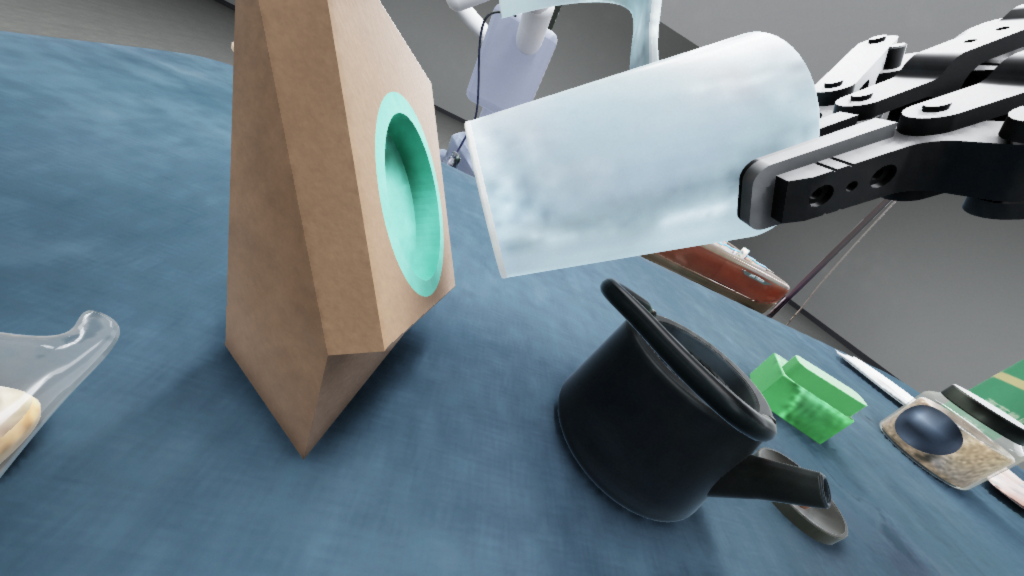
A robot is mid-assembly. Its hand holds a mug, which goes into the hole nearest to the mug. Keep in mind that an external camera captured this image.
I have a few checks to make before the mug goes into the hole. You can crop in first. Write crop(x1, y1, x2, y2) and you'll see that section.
crop(330, 0, 820, 490)
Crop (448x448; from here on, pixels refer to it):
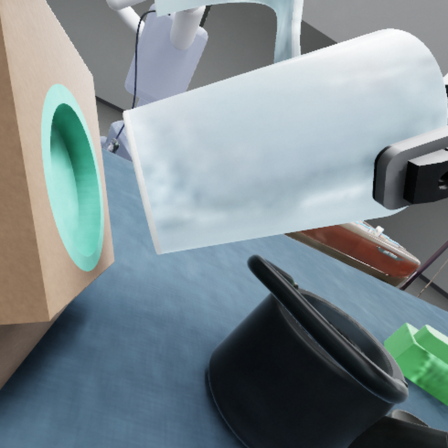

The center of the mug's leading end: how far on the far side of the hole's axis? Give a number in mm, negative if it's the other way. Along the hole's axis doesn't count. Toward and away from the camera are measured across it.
1.4

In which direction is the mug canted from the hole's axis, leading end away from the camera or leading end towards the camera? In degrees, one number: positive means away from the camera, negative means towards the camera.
-4

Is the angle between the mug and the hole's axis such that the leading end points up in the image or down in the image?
down

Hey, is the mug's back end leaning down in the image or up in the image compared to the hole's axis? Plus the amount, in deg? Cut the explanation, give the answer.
8° up

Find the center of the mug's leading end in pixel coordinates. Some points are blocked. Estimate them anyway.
(141, 187)

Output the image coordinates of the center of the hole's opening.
(81, 184)

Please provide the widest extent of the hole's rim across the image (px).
154

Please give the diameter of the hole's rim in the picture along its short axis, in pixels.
44

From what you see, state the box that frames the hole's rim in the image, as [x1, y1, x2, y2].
[50, 103, 100, 256]

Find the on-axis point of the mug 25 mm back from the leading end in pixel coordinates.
(195, 174)

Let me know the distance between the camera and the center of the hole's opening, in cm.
14.5 cm

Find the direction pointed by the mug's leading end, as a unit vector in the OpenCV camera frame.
[-0.97, 0.23, 0.00]

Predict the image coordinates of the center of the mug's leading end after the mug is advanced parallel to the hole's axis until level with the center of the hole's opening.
(83, 192)

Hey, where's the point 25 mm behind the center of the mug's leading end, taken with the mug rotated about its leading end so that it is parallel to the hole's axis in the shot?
(196, 182)

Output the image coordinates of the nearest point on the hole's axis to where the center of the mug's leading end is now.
(140, 179)
